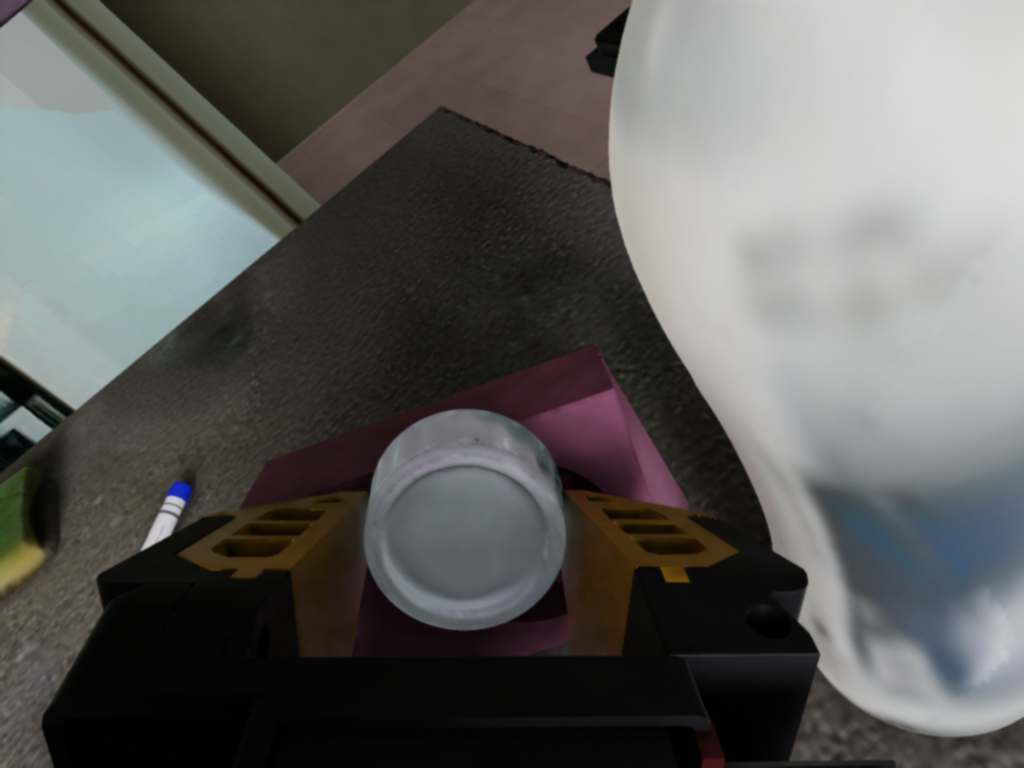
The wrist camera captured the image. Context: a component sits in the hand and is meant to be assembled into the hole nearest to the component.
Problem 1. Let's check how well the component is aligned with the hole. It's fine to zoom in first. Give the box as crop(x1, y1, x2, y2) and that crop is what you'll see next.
crop(240, 100, 840, 700)
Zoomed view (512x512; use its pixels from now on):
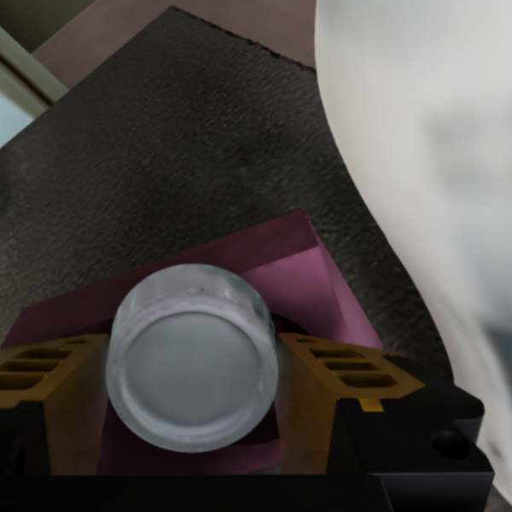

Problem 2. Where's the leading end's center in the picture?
x=193, y=340

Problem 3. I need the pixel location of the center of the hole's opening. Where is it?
x=244, y=381

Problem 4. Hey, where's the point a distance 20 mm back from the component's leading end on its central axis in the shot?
x=192, y=373

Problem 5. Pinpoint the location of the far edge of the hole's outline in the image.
x=246, y=445

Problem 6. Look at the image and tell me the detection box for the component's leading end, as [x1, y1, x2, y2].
[111, 262, 274, 413]

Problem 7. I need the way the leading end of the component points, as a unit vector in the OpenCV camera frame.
[-0.05, -0.25, 0.97]

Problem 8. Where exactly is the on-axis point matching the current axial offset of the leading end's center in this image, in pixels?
x=246, y=395

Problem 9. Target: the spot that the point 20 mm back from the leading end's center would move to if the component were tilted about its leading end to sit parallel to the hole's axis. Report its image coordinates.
x=192, y=383

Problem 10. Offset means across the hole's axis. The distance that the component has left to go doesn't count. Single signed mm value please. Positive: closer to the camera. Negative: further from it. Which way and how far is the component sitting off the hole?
19.5

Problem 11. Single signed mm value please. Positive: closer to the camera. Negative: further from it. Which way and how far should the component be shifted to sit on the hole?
-19.5

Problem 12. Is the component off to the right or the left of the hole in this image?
The left

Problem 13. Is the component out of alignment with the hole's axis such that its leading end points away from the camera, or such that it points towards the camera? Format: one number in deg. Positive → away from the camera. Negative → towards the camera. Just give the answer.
8

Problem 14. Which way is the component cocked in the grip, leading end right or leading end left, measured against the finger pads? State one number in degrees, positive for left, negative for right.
-1

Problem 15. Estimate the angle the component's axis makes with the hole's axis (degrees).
8°
